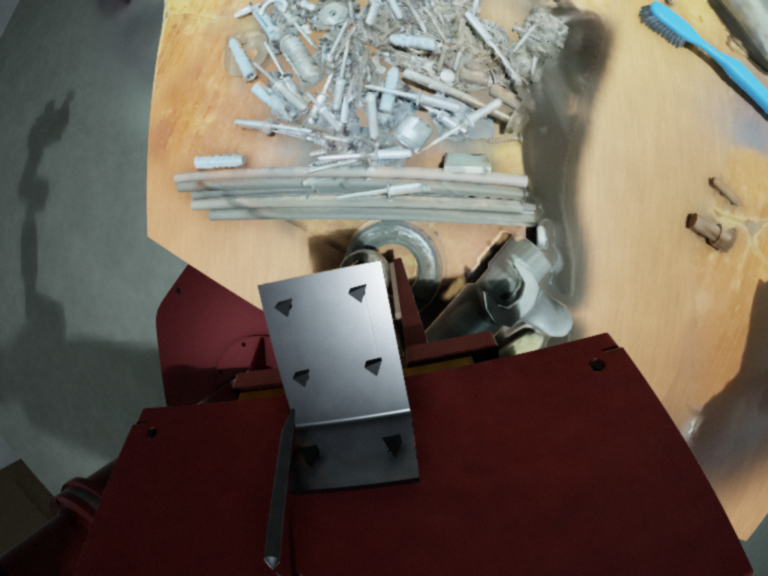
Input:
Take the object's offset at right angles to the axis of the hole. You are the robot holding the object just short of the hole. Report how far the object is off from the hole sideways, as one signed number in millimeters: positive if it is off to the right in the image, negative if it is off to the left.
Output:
-8.8 mm
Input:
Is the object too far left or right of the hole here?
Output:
left
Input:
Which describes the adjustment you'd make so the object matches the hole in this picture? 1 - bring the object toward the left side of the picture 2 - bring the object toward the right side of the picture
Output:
2
